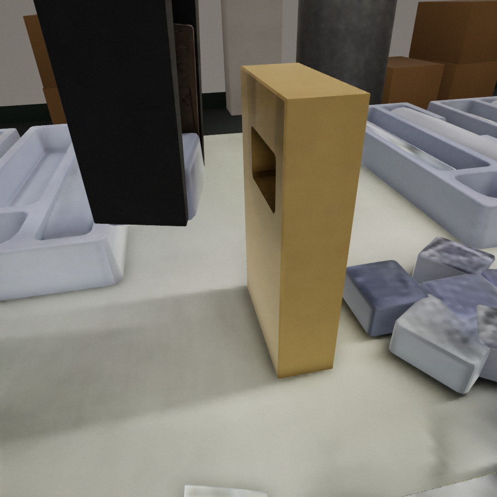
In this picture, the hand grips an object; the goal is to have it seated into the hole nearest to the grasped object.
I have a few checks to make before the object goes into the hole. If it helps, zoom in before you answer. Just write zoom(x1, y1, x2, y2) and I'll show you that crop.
zoom(150, 90, 310, 250)
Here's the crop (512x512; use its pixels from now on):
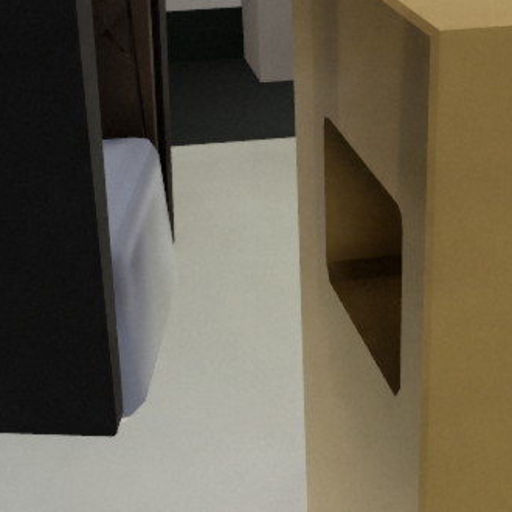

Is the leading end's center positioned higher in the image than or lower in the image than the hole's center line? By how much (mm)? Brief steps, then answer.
Leading end at (152, 270), hole at (359, 248)
Gap along the axis ≈ 22.0 mm
Pushed straight in, it lands at (368, 248)
Its miss has a component of 1.2 px down in the image
Scale that way ≈ 9.86 px/mm
Offset = 1.2 / 9.86 = 0.1 mm
Answer: lower, 0.1 mm

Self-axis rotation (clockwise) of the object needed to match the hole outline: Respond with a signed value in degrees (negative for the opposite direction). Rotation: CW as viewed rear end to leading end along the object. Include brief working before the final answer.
Across its leading end, its midline runs from (137, 186) to (165, 347)
Matched to the hole, that would run from (138, 185) to (165, 348)
So it's rolled about 2° clockwise
Answer: -2

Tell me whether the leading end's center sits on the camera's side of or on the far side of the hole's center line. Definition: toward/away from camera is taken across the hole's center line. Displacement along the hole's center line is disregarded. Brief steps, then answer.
Leading end at (152, 270), hole at (359, 248)
Gap along the axis ≈ 22.0 mm
Pushed straight in, it lands at (368, 248)
Its miss has a component of 9.5 px towards the camera
Scale that way ≈ 2.13 px/mm
Offset = 9.5 / 2.13 = 4.5 mm
Answer: camera's side

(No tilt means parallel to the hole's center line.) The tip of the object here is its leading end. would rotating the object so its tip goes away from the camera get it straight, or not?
yes

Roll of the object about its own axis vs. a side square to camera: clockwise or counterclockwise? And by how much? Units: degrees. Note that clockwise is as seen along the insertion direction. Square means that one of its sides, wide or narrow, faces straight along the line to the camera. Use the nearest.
clockwise, 24°
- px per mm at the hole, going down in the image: 9.7
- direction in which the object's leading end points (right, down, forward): [1.00, -0.05, -0.07]
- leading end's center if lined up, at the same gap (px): (149, 269)
